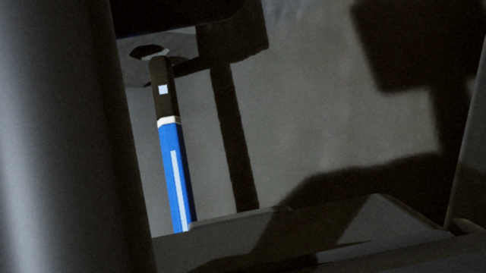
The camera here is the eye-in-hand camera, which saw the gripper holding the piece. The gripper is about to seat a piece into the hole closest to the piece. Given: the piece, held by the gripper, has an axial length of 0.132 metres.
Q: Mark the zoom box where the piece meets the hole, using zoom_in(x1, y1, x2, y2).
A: zoom_in(110, 30, 210, 130)
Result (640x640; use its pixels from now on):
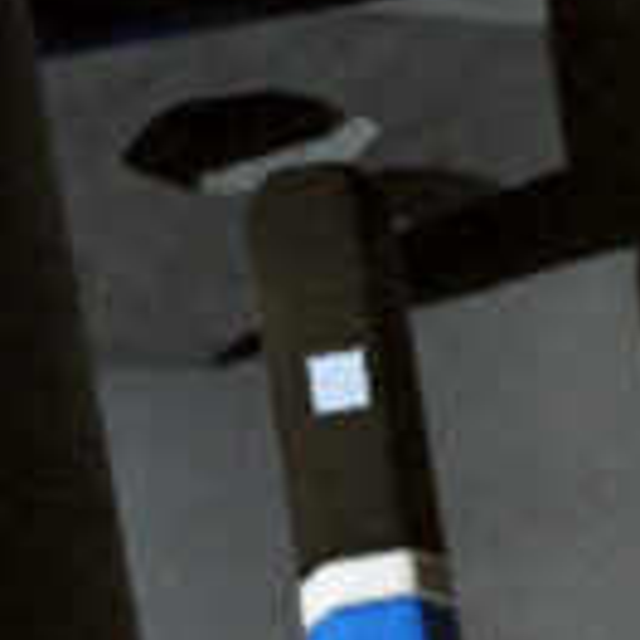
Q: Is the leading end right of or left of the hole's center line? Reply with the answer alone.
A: Right
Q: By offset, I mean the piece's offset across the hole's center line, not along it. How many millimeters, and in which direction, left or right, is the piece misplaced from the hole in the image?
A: 3 mm, right
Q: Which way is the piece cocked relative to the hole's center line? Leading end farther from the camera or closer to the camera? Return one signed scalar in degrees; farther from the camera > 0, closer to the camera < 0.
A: 1
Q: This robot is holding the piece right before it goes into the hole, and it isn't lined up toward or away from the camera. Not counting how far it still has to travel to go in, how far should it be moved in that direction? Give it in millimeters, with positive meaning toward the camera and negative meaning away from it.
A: +2 mm
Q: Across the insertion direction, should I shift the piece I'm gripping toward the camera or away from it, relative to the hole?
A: I should shift it toward the camera.
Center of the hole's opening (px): (249, 143)
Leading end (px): (311, 174)
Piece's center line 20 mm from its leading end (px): (366, 520)
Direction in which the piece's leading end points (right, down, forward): [-0.18, -0.95, 0.24]
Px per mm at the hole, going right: 18.6
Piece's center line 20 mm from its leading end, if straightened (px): (358, 524)
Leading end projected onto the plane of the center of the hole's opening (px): (308, 149)
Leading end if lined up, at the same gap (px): (252, 169)
